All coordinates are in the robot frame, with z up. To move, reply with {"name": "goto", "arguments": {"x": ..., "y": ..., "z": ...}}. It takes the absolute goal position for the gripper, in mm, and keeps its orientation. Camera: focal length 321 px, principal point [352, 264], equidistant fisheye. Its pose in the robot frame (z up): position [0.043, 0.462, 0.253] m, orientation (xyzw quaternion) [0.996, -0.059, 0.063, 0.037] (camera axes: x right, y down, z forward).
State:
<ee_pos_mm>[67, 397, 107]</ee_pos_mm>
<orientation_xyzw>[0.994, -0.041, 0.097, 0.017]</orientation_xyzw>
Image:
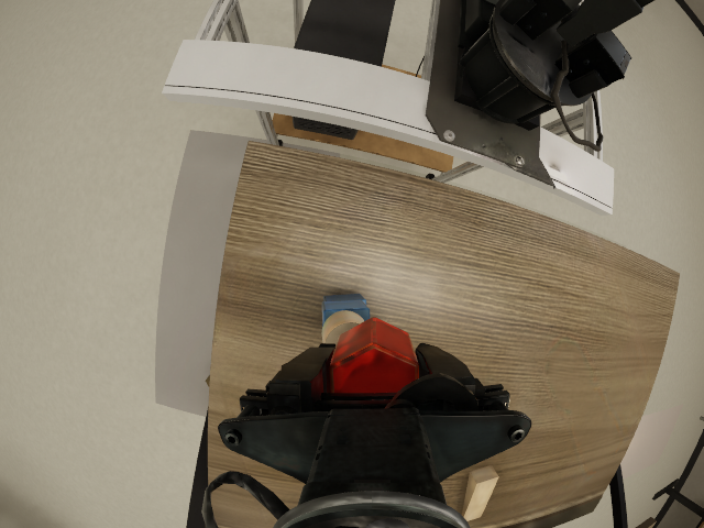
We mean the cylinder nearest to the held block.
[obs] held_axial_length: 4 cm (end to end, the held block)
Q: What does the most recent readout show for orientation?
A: [0.994, -0.041, 0.097, 0.017]

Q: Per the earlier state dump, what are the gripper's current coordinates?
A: [67, 397, 107]

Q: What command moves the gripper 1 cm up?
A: {"name": "goto", "arguments": {"x": 67, "y": 397, "z": 117}}

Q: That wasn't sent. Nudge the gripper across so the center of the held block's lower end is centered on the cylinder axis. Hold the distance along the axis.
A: {"name": "goto", "arguments": {"x": 55, "y": 400, "z": 107}}
